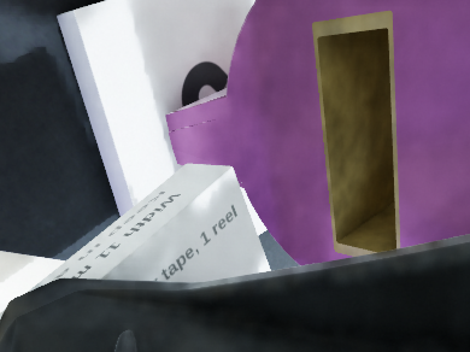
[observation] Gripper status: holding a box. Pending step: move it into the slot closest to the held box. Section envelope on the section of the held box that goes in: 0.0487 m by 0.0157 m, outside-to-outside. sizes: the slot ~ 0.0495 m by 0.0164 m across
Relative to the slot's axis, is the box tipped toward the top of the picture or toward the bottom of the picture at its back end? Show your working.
Leading end at [242, 246]
10 mm back along its center line: [217, 270]
If it were straight, that would be at [214, 264]
The difference has a component of 6.9 px toward the bottom of the picture
At about 4.04 px/mm, that's 6.9 / 4.04 = 1.7 mm
Its back end leans asin(1.7 / 10) = 10° that way, so its leading end points toward the top of the picture
So: down
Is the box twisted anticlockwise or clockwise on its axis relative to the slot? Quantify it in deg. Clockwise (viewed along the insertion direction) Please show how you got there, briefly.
Across its leading end, its midline runs from [210, 162] to [268, 314]
Matched to the slot, that would run from [211, 162] to [267, 314]
So it's rolled about 1° anticlockwise
So: anticlockwise, 1 degree
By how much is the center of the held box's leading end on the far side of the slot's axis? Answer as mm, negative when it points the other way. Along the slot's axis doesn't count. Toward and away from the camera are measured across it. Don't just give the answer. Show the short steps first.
Leading end at [242, 246], slot at [359, 152]
Gap along the axis ≈ 20.2 mm
Pushed straight in, it lands at [294, 213]
Its miss has a component of 86.4 px further from the camera
Scale that way ≈ 3.13 px/mm
Offset = 86.4 / 3.13 = 27.6 mm
So: 27.6
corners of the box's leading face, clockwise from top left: [187, 161], [235, 163], [290, 322], [247, 308]
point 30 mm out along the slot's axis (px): [267, 208]
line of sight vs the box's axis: 58 degrees
